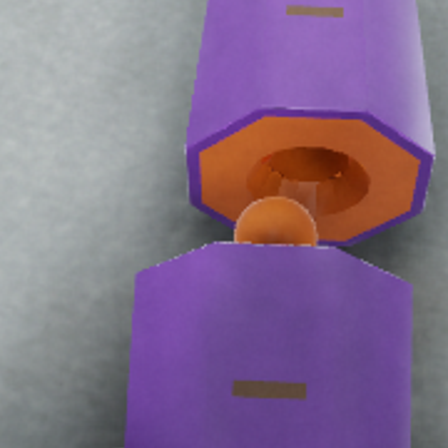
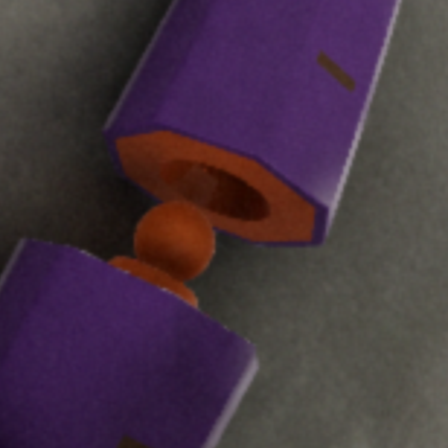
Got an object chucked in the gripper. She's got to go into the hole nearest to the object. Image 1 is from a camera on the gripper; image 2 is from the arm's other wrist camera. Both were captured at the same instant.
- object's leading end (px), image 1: [277, 201]
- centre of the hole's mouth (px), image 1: [308, 182]
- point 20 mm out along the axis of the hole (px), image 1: [306, 307]
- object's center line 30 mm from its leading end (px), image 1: [269, 410]
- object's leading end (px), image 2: [192, 207]
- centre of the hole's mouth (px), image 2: [215, 190]
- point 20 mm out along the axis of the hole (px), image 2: [158, 315]
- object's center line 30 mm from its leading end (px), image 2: [89, 402]
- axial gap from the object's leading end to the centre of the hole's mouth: 5 mm
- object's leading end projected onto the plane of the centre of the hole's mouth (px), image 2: [207, 173]
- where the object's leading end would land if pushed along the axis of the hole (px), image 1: [278, 169]
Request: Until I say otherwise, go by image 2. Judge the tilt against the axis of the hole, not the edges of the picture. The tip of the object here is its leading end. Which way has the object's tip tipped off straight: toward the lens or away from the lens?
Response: Toward the lens, by 4°.
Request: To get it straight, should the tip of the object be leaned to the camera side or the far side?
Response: Lean it 4° to the far side.
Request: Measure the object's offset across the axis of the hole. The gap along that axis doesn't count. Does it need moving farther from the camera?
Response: Yes.
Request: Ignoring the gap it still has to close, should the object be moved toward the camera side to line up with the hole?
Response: No
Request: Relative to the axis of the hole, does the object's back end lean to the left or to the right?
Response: left
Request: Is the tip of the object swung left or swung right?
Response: It's swung right.
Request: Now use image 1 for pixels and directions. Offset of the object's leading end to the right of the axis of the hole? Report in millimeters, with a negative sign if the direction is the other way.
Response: -4
